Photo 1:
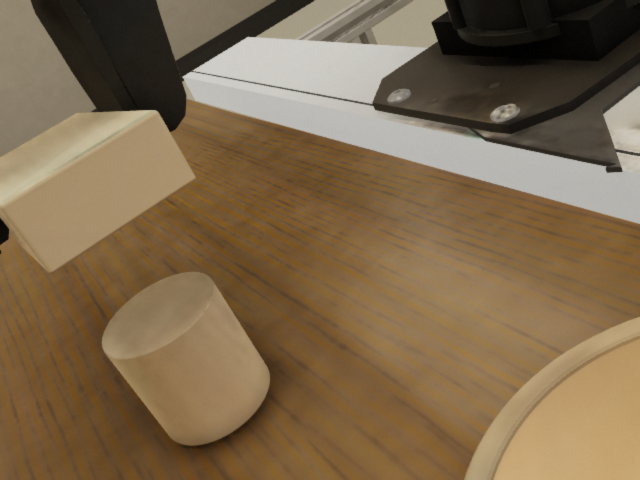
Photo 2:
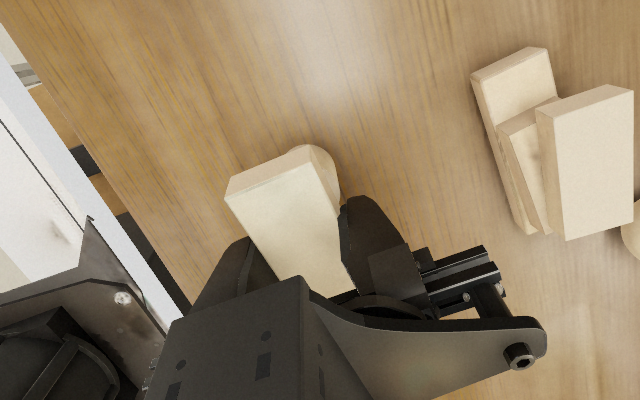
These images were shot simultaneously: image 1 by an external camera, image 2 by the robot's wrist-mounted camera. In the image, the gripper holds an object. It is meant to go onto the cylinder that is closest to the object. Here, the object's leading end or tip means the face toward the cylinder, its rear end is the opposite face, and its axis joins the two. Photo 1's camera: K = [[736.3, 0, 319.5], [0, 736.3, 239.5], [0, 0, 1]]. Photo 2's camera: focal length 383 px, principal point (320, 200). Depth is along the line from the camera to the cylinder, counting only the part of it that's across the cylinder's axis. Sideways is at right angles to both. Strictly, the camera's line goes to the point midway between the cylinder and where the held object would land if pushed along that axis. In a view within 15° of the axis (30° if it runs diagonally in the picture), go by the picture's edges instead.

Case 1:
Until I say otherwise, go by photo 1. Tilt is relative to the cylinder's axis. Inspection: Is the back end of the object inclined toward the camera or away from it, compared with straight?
The back end is inclined 5° away from the camera.
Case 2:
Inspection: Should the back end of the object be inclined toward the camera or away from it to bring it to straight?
The back end should be inclined 5° toward the camera.
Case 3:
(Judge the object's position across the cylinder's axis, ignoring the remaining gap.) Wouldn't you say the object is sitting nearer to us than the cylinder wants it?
Yes
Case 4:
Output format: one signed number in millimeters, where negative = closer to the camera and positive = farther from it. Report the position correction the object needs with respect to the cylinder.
2
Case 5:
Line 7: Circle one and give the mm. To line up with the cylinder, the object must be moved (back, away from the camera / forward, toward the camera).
Back, away from the camera, 2 mm
